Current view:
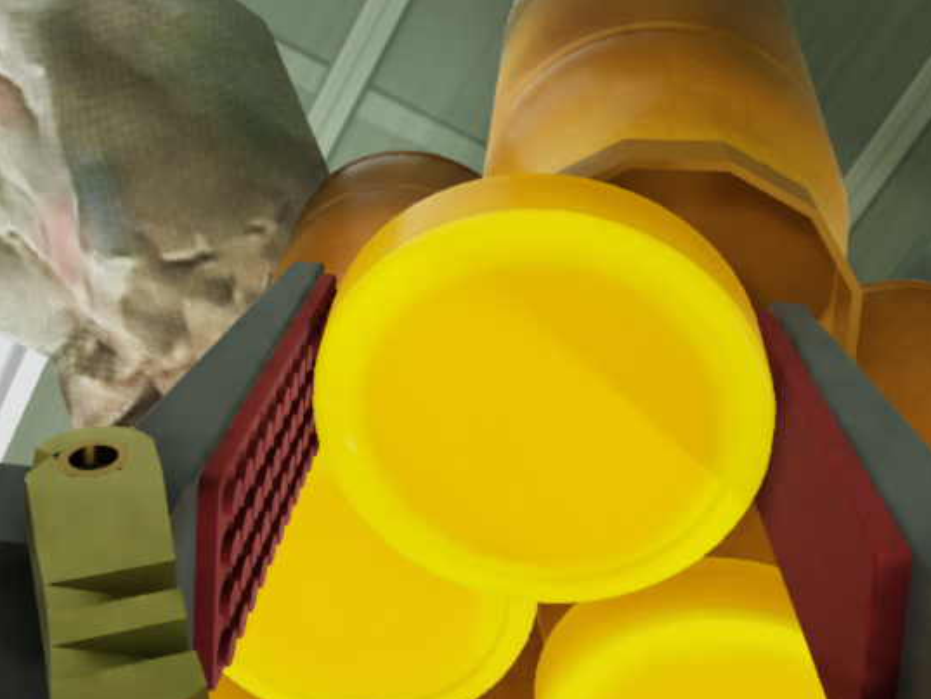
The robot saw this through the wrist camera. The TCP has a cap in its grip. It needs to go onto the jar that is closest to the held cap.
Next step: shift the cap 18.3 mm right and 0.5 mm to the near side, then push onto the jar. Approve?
Yes. It's already straight, so go ahead.
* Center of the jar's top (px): (670, 327)
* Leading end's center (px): (539, 371)
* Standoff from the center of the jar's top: 7.8 mm
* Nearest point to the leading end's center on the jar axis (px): (676, 360)
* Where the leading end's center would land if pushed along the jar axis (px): (540, 338)
